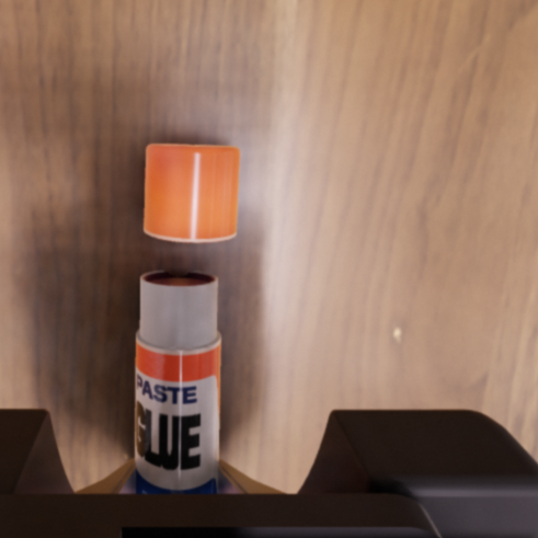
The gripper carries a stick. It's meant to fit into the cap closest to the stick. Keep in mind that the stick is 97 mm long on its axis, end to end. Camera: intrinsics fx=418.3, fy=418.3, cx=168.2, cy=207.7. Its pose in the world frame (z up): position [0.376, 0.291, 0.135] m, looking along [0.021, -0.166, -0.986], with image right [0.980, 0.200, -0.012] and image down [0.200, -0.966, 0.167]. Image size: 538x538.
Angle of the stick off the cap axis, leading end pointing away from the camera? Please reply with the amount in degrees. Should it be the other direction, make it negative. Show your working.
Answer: Leading end at (178, 277)
50 mm back along its center line: (177, 431)
If it were straight, that would be at (173, 420)
The difference has a component of 11.8 px nearer to the camera
At about 2.09 px/mm, that's 11.8 / 2.09 = 5.6 mm
Its rear end leans asin(5.6 / 50) = 6° that way, so its leading end points further from the camera
Final answer: +6

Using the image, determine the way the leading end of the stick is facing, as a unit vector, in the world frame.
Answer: [-0.19, 0.98, -0.11]

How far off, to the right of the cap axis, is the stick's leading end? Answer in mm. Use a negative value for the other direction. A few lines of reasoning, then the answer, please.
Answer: Leading end at (178, 277), cap at (189, 231)
Gap along the axis ≈ 15.6 mm
Pushed straight in, it lands at (180, 228)
Its miss has a component of 9.4 px to the left
Scale that way ≈ 3.32 px/mm
Offset = 9.4 / 3.32 = 2.8 mm
Final answer: -2.8

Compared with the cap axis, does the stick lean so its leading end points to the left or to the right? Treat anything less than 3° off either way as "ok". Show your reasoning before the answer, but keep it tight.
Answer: Leading end at (178, 277)
50 mm back along its center line: (177, 431)
If it were straight, that would be at (173, 420)
The difference has a component of 3.7 px to the right
At about 3.07 px/mm, that's 3.7 / 3.07 = 1.2 mm
Its rear end leans asin(1.2 / 50) = 1° that way, so its leading end points to the left
Final answer: ok

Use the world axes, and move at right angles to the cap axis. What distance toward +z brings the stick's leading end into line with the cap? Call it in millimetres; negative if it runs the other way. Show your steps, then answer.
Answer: Move to the right ≈ 2.8 mm, along [0.98, 0.17, 0.03]
Move further from the camera ≈ -3.8 mm, along [0.03, 0.01, -1.00]
z: 2.8 × 0.03 + -3.8 × -1.0 = 3.9 mm
Final answer: +3.9

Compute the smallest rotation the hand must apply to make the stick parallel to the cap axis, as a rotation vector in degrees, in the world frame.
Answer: [6, 1, -1]

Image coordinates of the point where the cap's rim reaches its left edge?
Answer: (147, 229)

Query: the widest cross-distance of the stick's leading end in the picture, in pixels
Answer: 77

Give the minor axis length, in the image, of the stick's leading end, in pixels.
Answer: 17

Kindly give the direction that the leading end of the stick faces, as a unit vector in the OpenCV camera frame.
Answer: [0.01, -1.00, -0.06]

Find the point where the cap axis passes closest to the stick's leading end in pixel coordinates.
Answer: (187, 281)
